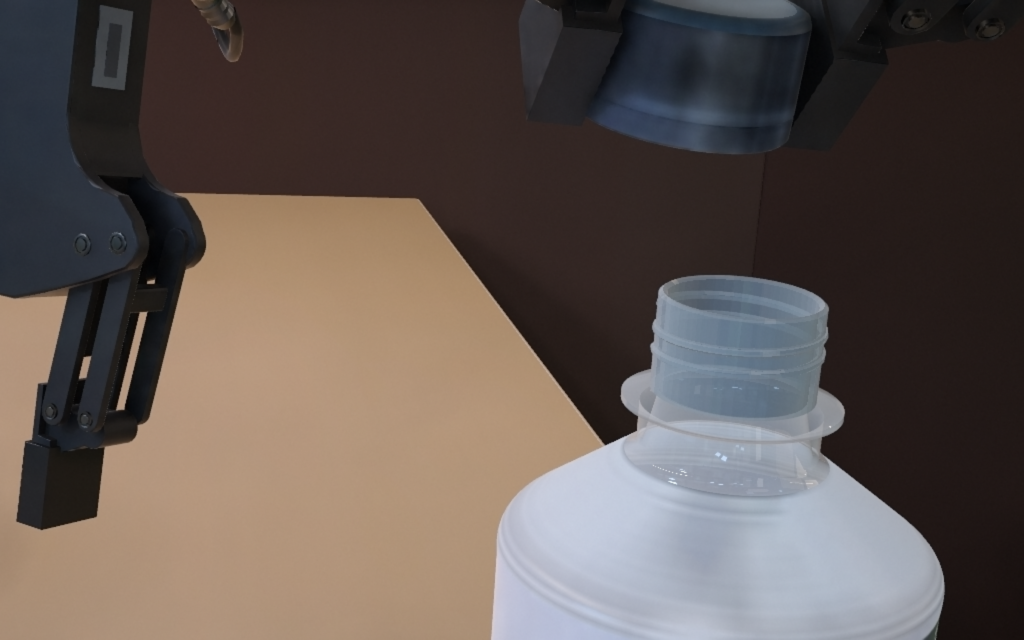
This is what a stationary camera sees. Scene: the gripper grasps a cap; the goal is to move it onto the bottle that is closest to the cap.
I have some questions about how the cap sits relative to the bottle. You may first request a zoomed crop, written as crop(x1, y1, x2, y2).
crop(390, 0, 870, 480)
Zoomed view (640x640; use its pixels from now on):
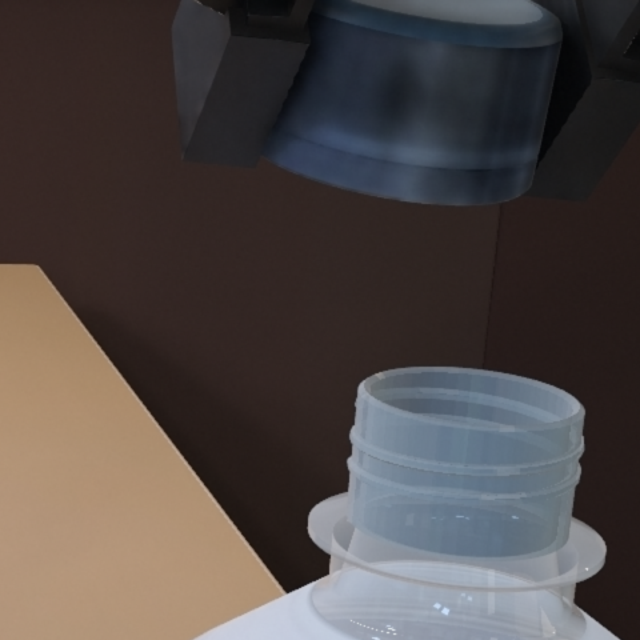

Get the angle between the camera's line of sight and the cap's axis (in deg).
75°

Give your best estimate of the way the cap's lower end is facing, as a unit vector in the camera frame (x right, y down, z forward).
[-0.15, 0.91, 0.40]

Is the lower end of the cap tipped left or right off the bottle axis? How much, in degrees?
left, 6°

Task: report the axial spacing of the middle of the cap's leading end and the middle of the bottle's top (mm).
25.0 mm

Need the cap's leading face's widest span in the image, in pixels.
292 px

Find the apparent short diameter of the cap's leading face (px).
75 px

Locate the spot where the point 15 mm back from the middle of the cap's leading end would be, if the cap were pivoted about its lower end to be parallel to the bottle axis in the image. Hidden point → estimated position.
(400, 14)

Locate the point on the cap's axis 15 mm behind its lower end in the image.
(414, 18)

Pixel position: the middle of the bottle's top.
(471, 394)

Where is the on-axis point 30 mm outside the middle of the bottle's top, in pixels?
(502, 119)

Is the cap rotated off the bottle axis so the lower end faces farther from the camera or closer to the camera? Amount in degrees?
farther, 7°
